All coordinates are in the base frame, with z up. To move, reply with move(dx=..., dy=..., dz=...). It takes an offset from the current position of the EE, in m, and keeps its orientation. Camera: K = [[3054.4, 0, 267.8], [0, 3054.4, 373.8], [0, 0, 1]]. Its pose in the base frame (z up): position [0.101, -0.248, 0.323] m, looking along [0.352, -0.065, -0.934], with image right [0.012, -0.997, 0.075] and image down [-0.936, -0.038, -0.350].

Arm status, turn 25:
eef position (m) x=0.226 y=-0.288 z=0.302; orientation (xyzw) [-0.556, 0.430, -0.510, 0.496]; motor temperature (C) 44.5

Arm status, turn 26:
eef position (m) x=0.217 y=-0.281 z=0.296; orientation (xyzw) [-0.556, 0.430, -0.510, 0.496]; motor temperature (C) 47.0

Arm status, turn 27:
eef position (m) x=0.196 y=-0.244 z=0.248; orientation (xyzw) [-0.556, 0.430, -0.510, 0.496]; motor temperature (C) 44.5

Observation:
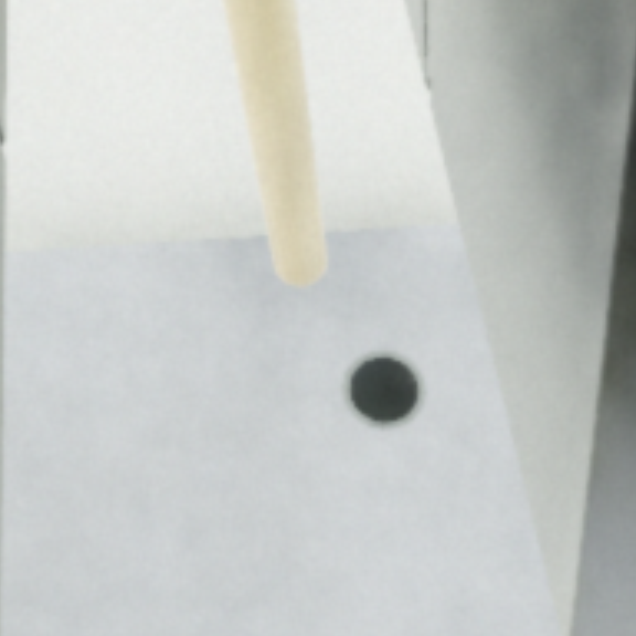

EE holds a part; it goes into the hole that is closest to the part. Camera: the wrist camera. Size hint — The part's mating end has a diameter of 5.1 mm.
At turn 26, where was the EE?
x=0.217 y=-0.281 z=0.296
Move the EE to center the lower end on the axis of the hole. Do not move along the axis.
move(dx=-0.008, dy=-0.009, dz=0.000)
